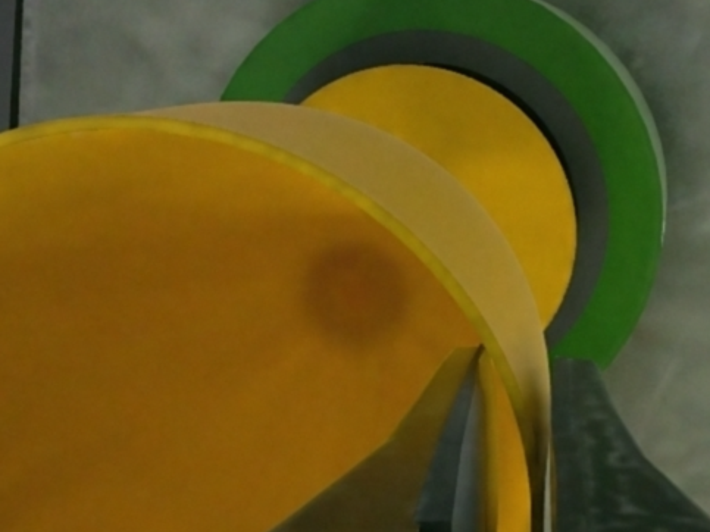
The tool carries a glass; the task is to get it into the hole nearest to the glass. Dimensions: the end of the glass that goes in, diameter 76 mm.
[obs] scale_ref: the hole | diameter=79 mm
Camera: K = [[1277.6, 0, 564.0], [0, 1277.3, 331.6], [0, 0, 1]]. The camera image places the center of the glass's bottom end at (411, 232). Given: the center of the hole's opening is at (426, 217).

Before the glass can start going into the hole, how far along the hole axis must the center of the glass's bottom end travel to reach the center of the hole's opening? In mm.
Unclear from nearly end-on: probably 31 to 65 mm. A side view would help.
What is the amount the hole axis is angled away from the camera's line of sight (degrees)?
14
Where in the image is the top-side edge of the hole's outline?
(422, 62)
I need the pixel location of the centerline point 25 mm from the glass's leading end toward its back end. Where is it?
(392, 253)
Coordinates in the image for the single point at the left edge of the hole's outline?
(278, 215)
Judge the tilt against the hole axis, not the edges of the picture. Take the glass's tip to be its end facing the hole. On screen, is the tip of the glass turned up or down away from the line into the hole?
up
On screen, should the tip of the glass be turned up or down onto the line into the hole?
down
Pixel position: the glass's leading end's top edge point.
(406, 64)
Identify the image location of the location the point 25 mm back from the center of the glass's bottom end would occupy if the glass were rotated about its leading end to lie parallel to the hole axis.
(387, 249)
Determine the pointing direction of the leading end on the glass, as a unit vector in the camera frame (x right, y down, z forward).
[0.05, -0.25, 0.97]
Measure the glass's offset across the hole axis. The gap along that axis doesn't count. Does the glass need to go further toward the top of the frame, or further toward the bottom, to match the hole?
Further toward the bottom
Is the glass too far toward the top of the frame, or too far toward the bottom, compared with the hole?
Too far toward the top
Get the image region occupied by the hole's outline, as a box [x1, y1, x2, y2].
[278, 62, 577, 364]
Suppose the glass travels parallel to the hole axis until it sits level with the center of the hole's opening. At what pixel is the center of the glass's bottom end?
(442, 212)
